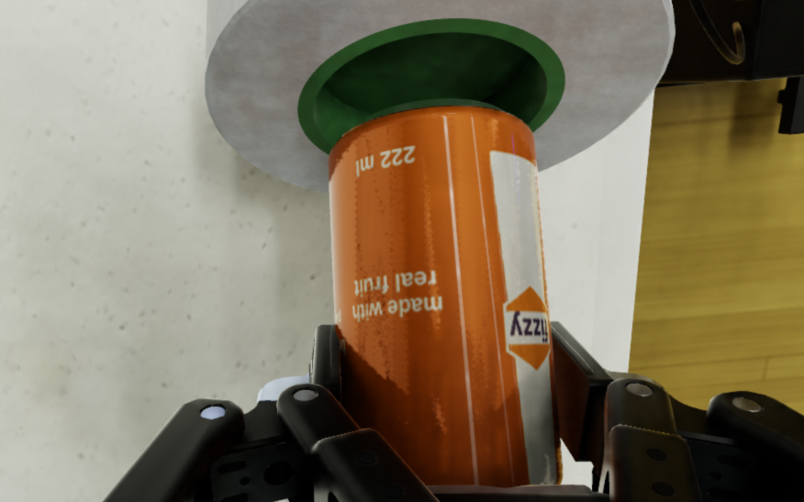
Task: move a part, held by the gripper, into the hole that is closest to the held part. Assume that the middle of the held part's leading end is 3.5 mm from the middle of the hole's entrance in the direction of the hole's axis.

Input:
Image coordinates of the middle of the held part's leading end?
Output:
(427, 135)
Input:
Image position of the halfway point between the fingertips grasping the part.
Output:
(433, 347)
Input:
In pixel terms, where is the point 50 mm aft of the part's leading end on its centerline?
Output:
(438, 308)
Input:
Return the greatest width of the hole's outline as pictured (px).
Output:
235 px
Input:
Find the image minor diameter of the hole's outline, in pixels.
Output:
129 px
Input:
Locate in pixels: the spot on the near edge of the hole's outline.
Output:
(421, 34)
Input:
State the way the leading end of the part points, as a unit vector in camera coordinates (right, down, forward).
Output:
[-0.04, -0.99, 0.11]
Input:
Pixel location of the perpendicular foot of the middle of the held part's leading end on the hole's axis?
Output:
(428, 123)
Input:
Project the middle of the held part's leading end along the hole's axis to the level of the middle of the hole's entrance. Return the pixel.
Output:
(426, 124)
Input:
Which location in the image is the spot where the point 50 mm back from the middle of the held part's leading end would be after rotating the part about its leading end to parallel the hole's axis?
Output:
(440, 304)
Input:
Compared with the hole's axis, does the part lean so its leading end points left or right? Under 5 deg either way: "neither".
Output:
neither
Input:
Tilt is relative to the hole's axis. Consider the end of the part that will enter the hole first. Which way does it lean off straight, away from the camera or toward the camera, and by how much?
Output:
Toward the camera, 8°
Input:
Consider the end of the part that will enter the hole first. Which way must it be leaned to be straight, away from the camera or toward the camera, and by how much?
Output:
Away from the camera, 8°
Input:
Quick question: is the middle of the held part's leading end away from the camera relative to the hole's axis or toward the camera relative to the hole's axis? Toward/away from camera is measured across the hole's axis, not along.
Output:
away
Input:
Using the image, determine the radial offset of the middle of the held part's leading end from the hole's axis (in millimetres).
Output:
6.4 mm
